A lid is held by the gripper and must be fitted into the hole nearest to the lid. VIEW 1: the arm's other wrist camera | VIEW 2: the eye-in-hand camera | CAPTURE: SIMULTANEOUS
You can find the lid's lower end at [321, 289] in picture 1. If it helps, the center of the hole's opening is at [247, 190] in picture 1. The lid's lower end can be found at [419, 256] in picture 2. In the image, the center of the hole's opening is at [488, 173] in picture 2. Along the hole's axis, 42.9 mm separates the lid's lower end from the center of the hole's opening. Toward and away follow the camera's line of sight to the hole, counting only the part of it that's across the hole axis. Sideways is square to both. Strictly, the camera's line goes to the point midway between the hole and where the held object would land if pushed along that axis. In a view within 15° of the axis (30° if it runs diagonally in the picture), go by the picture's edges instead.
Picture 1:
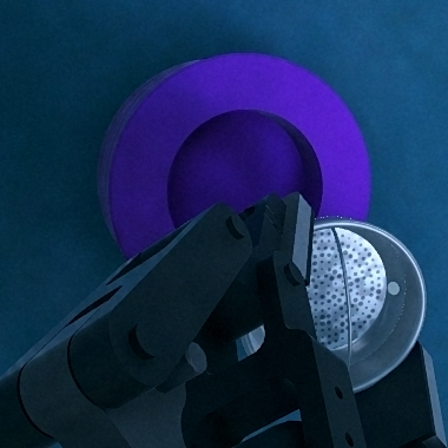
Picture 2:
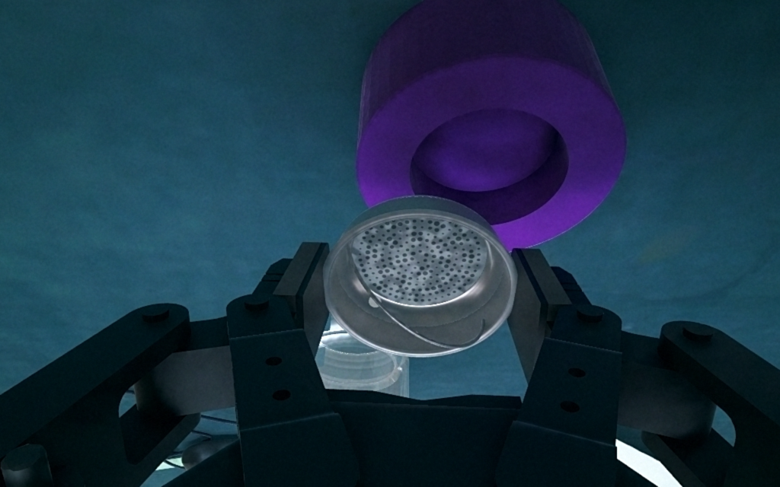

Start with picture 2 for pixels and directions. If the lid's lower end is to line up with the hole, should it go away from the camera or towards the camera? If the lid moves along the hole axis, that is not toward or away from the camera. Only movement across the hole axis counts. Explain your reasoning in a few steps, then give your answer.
Picture 2: leading end at [419, 256], hole at [488, 173]
Picture 1: leading end at [321, 289], hole at [247, 190]
Let g be the gap along the axis, d the offset away from picture 2's camera, and s the offset to the right in picture 2
s ≈ -23.3 mm
In picture 2 it looks 20.0 mm out along the axis: 0.69 g + 0.73 d + 0.06 s = 20.0
In picture 1 it looks 17.6 mm across the axis (down is positive): -0.95 d - 0.31 s = 17.6
Solving: g = 42.6 mm, d = -10.9 mm
So: Away
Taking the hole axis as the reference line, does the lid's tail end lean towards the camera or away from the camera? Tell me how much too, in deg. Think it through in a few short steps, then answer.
Leading end at [419, 256]
30 mm back along its center line: [418, 333]
If it were straight, that would be at [421, 349]
The difference has a component of 13.3 px towards the camera
At about 2.13 px/mm, that's 13.3 / 2.13 = 6.2 mm
Its tail end leans asin(6.2 / 30) = 12° that way, so its leading end points away from the camera
So: Towards, 12°
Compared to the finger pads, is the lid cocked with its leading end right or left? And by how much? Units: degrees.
0°
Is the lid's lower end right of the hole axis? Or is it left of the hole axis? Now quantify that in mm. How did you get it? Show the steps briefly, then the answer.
Leading end at [419, 256], hole at [488, 173]
Gap along the axis ≈ 42.9 mm
Pushed straight in, it lands at [416, 155]
Its miss has a component of 69.7 px left
Scale that way ≈ 2.99 px/mm
Offset = 69.7 / 2.99 = 23.3 mm
So: Left, 23.3 mm
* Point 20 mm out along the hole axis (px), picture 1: [265, 197]
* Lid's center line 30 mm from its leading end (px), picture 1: [349, 337]
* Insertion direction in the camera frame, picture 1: [-0.31, -0.09, 0.95]
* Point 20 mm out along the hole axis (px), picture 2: [494, 215]
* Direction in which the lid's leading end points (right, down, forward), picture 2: [0.04, -0.61, 0.79]
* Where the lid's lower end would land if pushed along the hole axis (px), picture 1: [275, 258]
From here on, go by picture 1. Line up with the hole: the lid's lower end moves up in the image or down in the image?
Up
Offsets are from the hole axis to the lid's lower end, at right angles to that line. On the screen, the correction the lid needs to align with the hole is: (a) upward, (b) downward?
(a) upward
